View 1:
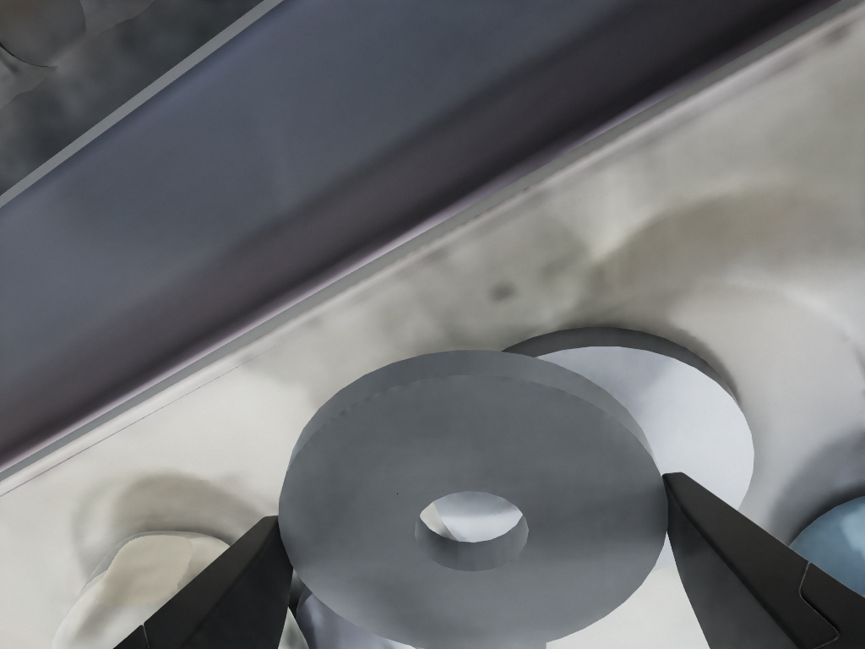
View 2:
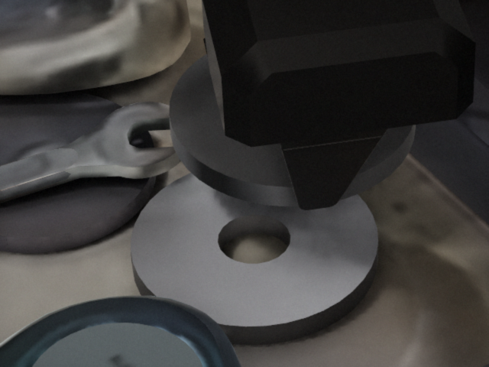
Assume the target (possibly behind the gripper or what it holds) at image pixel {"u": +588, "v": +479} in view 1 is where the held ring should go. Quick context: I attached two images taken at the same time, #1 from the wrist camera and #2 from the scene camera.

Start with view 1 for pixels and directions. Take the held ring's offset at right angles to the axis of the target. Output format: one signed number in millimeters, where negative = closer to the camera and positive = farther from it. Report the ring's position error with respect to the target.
-16.5

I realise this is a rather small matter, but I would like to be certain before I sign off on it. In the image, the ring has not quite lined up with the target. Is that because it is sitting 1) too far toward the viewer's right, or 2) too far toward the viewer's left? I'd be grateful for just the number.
2

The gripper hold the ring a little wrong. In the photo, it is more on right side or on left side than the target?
Left side

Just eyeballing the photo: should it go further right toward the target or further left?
It should go further right.
